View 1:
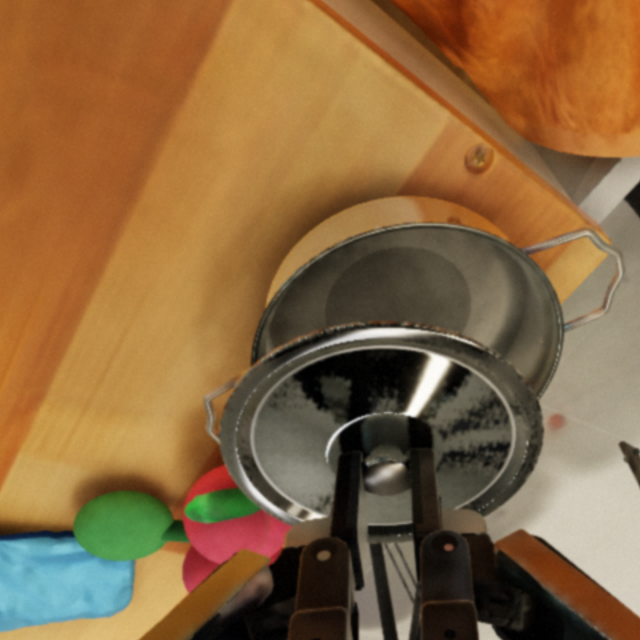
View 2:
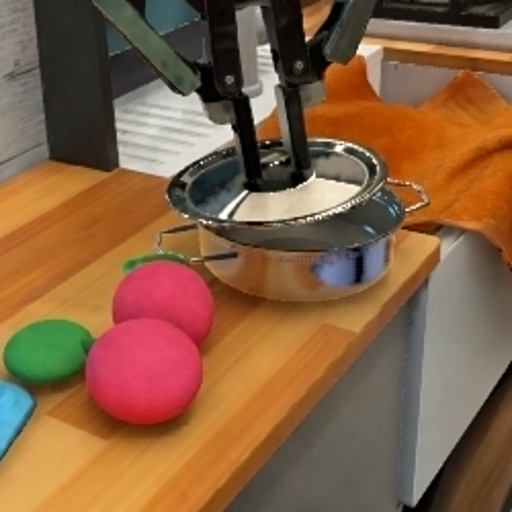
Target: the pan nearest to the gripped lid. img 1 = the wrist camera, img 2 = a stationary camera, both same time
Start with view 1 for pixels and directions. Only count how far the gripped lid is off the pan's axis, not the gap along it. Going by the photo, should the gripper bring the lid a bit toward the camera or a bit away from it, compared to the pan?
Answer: A bit toward the camera, 13.3 mm.
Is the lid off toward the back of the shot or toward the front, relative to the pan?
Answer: Toward the back
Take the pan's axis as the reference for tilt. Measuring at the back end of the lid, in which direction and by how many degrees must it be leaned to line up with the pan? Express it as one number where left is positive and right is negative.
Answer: -7°
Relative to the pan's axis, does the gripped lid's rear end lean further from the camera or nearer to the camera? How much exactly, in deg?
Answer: 1° nearer
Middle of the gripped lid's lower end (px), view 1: (386, 446)
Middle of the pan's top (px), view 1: (414, 368)
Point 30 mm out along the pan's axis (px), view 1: (432, 435)
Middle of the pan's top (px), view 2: (295, 204)
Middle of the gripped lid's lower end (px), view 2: (275, 183)
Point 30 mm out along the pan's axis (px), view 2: (296, 145)
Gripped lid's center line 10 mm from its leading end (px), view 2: (272, 163)
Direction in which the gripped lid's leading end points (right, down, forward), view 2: [0.19, 0.92, 0.35]
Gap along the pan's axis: 17.9 mm
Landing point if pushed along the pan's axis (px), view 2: (274, 219)
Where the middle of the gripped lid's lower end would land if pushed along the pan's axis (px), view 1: (378, 407)
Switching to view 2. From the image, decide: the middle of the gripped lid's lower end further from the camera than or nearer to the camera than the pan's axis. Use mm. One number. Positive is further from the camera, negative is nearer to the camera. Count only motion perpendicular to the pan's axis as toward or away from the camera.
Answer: -17.3
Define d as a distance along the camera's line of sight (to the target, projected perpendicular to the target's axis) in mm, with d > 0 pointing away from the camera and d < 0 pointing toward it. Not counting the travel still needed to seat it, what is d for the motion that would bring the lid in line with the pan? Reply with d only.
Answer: 17.3
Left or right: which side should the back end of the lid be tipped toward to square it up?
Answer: Right
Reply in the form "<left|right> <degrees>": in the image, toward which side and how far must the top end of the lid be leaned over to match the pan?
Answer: right 7
